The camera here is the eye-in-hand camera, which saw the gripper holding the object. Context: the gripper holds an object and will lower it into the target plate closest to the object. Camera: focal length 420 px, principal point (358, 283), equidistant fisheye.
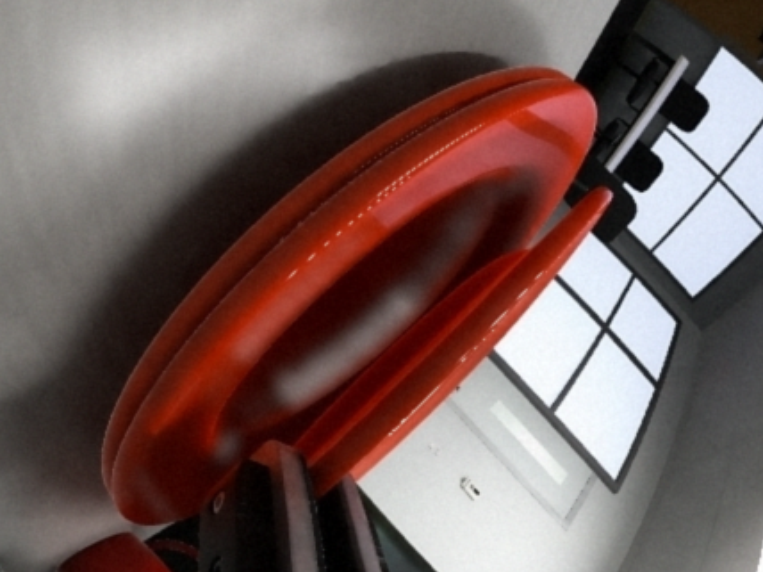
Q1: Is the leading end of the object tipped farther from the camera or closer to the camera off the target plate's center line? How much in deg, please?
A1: 1.8 deg farther
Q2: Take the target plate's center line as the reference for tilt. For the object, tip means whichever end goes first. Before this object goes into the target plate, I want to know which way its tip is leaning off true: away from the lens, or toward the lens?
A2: Away from the lens
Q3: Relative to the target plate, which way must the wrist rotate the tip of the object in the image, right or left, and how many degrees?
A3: Right, 2.7 degrees
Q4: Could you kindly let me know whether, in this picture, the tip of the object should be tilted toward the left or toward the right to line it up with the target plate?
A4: The tip should be tilted toward the right.
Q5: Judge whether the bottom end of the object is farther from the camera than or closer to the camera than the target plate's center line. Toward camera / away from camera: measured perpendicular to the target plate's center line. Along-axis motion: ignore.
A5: farther
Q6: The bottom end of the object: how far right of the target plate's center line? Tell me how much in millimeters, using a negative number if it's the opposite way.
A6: -12.2
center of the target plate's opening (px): (396, 348)
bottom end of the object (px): (394, 385)
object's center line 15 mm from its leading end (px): (415, 407)
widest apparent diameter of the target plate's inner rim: 598 px
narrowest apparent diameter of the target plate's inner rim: 136 px
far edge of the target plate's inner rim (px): (408, 370)
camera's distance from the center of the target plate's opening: 18.9 cm
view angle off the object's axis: 83.3 deg
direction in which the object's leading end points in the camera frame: [-0.67, -0.65, 0.34]
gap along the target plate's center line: 10.1 mm
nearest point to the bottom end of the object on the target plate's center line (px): (411, 365)
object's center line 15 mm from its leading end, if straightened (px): (414, 408)
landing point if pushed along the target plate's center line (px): (381, 370)
